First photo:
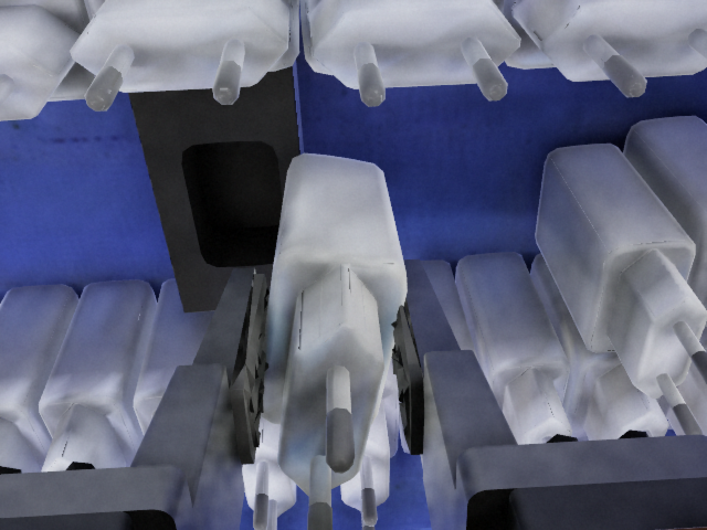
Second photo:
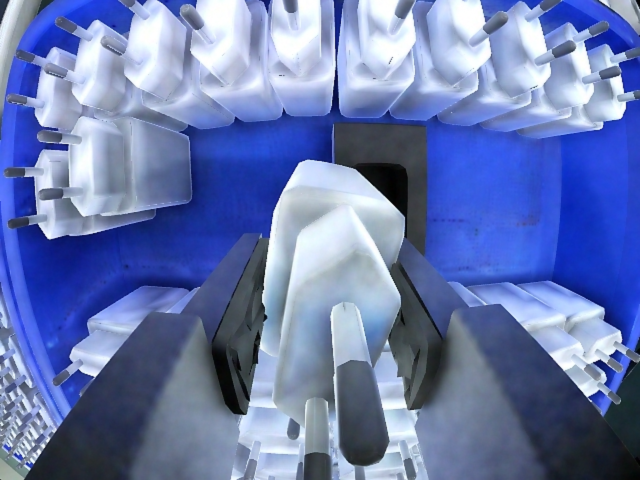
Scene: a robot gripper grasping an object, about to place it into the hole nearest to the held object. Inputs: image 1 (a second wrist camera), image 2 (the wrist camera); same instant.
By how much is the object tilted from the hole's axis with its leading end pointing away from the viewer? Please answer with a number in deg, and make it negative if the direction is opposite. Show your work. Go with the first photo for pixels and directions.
Leading end at [327, 228]
50 mm back along its center line: [328, 337]
If it were straight, that would be at [336, 372]
The difference has a component of 31.8 px toward the viewer
At about 3.62 px/mm, that's 31.8 / 3.62 = 8.8 mm
Its rear end leans asin(8.8 / 50) = 10° that way, so its leading end points away from the viewer
Final answer: +10
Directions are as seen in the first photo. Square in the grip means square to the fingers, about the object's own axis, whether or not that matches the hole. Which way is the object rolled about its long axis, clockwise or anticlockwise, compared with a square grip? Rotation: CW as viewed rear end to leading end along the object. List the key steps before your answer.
Across its leading end, its midline runs from [280, 221] to [373, 234]
Square in the fingers, that would run from [280, 230] to [374, 226]
So it's rolled about 12° clockwise
Final answer: Clockwise
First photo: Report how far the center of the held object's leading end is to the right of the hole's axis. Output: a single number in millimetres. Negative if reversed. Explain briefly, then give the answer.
Leading end at [327, 228], hole at [237, 208]
Gap along the axis ≈ 13.0 mm
Pushed straight in, it lands at [325, 201]
Its miss has a component of 88.0 px to the right
Scale that way ≈ 3.69 px/mm
Offset = 88.0 / 3.69 = 23.8 mm
Final answer: +23.8
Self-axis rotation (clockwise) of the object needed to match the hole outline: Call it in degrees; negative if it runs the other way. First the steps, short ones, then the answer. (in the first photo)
Across its leading end, its midline runs from [280, 221] to [373, 234]
Matched to the hole, that would run from [280, 230] to [374, 226]
So it's rolled about 12° clockwise
Final answer: -12
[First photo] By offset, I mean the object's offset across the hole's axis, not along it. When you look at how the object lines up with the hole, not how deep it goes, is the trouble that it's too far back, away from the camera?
No
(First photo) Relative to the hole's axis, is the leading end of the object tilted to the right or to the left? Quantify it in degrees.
3 deg right
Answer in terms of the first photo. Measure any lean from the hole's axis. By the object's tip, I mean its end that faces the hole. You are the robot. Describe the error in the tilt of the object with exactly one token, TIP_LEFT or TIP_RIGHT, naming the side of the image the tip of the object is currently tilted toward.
TIP_RIGHT
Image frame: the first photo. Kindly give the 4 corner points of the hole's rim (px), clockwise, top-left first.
[177, 144], [275, 139], [289, 263], [204, 268]
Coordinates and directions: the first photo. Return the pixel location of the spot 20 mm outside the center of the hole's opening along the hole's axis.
[231, 252]
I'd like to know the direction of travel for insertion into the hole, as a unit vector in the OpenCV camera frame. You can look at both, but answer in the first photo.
[-0.07, -0.62, 0.78]
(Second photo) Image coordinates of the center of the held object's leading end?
[320, 215]
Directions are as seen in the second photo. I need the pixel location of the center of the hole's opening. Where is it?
[378, 211]
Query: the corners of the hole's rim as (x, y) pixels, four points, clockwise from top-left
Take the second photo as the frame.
[349, 162], [407, 163], [405, 257], [349, 258]
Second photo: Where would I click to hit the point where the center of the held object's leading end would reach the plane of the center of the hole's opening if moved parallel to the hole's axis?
[321, 212]
